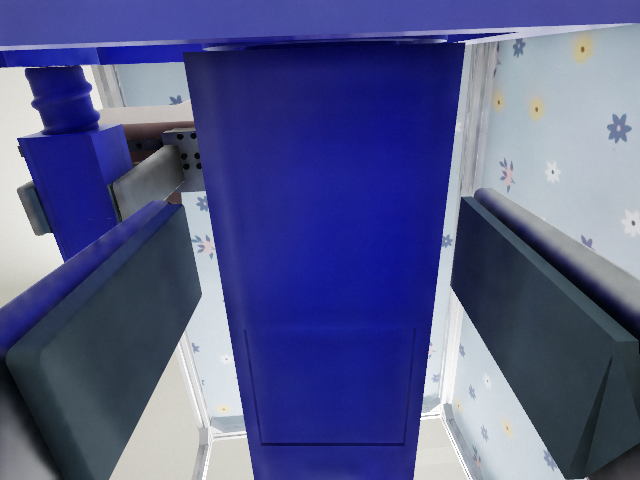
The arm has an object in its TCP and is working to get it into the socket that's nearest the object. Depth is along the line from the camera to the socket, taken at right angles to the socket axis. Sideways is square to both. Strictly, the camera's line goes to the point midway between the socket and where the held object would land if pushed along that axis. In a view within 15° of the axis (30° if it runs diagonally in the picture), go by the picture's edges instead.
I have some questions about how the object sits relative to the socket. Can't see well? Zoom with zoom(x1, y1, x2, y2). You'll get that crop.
zoom(0, 40, 200, 240)
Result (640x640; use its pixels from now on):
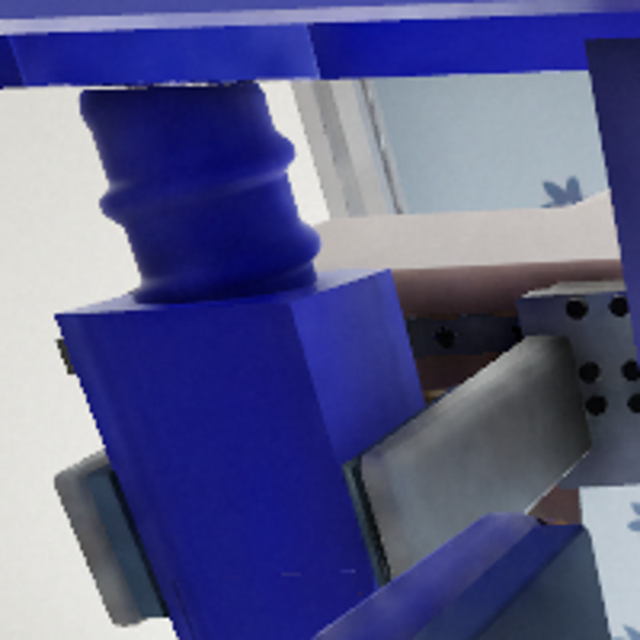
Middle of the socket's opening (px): [180, 82]
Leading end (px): [171, 86]
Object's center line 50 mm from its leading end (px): [288, 459]
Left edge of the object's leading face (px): [74, 90]
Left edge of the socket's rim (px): [62, 86]
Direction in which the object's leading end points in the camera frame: [-0.04, -0.90, -0.43]
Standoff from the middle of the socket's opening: 0.5 mm
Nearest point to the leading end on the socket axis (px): [181, 86]
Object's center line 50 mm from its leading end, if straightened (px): [284, 460]
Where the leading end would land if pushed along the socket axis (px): [170, 82]
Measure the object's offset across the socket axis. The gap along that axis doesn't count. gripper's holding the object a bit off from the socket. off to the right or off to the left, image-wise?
to the left
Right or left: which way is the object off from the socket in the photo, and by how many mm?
Left, 1.1 mm
